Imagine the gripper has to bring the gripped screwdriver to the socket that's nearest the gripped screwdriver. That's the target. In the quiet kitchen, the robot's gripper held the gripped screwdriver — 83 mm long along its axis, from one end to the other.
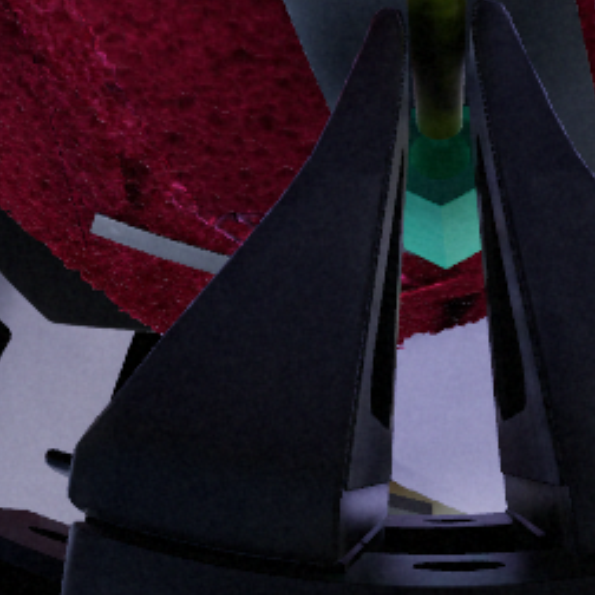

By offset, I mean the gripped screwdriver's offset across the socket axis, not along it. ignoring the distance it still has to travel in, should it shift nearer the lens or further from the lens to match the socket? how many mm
nearer the lens, 5.3 mm

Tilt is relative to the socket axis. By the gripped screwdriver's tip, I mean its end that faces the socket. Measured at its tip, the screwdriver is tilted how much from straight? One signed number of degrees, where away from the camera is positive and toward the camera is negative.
-6°

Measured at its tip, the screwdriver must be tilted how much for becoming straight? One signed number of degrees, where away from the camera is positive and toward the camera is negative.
+6°
